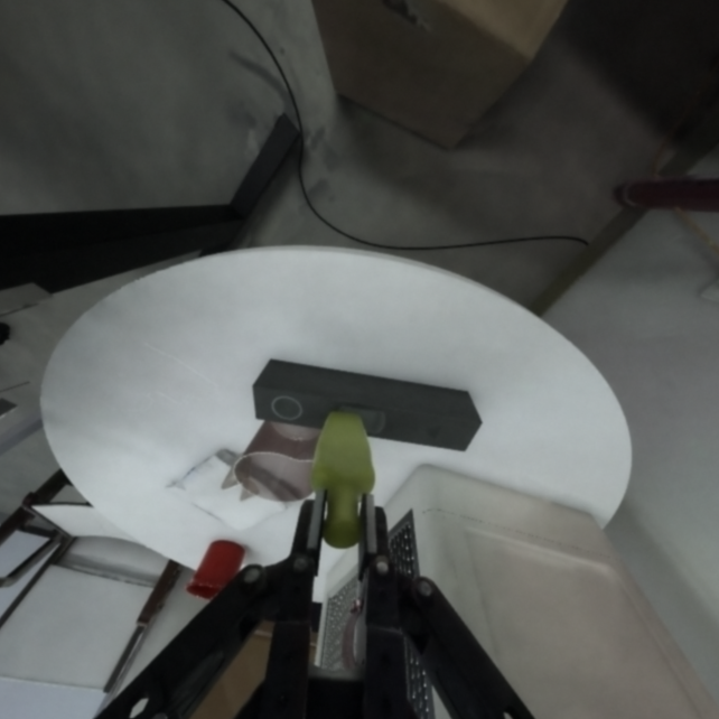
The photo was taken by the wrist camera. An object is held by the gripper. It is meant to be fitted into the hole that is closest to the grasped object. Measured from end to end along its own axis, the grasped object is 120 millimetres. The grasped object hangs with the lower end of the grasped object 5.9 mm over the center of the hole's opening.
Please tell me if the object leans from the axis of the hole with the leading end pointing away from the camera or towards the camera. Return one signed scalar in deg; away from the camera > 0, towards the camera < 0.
16
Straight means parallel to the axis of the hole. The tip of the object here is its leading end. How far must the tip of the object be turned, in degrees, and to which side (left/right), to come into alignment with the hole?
5 degrees, right
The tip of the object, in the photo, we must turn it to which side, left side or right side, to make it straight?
right
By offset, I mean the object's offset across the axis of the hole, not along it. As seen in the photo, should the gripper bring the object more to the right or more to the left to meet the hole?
It should bring it more to the right.
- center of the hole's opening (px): (360, 420)
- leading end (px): (343, 423)
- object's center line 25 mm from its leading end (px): (343, 437)
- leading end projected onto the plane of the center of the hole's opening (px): (344, 418)
